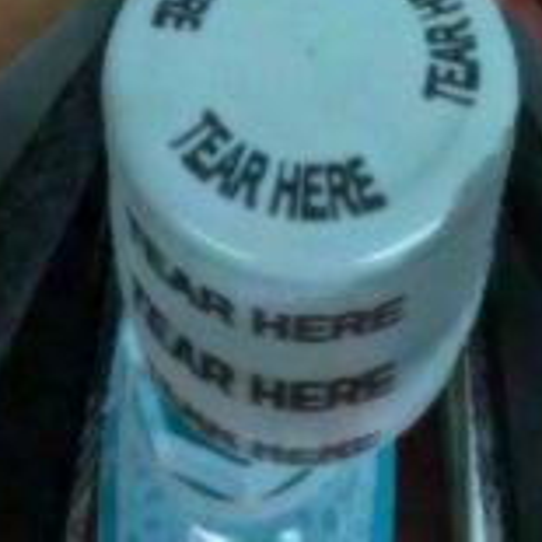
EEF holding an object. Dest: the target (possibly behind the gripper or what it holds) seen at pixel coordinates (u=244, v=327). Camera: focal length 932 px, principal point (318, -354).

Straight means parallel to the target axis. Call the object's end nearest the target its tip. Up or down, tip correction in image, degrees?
Up 7°

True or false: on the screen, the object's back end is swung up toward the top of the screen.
True

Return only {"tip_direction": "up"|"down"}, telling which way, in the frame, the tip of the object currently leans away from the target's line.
{"tip_direction": "down"}

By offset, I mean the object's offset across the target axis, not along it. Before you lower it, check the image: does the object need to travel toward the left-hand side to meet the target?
Yes
